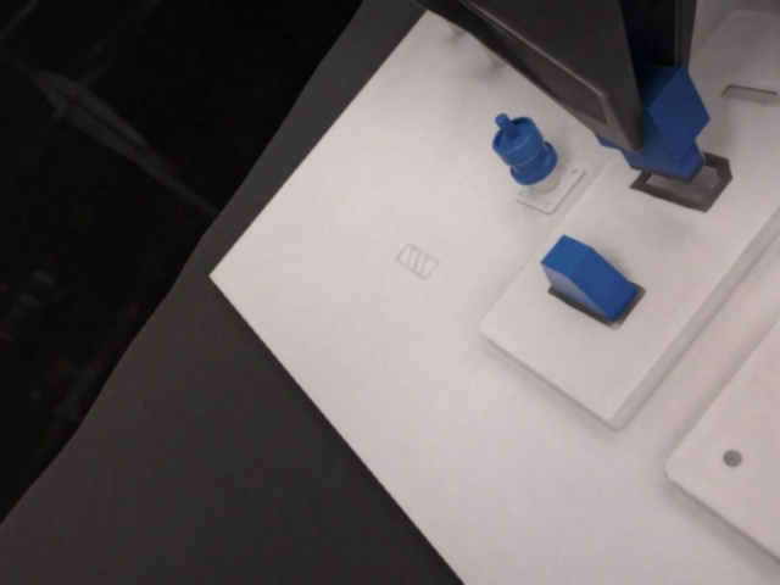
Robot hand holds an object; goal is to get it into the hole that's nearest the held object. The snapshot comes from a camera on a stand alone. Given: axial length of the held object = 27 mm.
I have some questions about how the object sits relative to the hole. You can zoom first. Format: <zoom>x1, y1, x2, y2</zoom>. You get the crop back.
<zoom>520, 50, 780, 310</zoom>
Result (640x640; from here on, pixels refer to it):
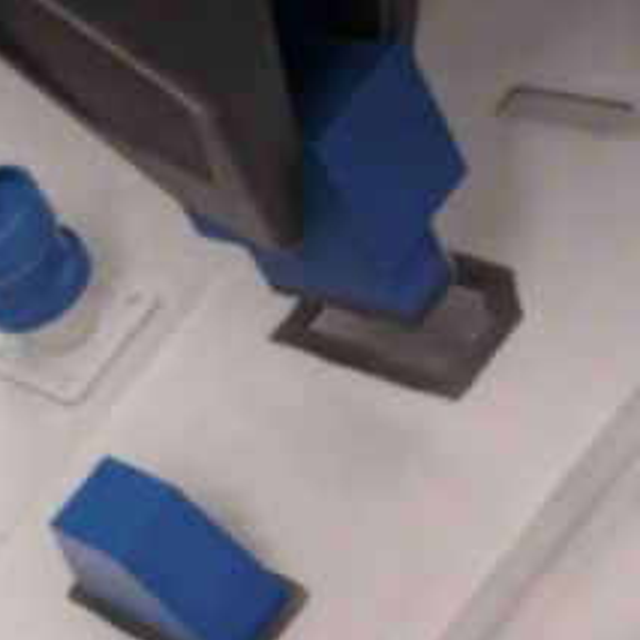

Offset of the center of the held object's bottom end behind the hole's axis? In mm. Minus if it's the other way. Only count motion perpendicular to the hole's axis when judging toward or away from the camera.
-9.9

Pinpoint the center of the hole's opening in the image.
[403, 311]

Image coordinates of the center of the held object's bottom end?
[368, 278]

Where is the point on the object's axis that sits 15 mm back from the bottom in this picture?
[306, 170]

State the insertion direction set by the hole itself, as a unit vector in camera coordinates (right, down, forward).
[0.59, 0.50, 0.63]

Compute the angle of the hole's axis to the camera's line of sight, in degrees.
44°

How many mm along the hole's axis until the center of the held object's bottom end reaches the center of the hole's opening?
16.5 mm

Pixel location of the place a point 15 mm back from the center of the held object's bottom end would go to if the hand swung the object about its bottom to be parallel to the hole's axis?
[310, 172]

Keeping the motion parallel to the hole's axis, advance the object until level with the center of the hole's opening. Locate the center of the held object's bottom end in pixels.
[424, 381]
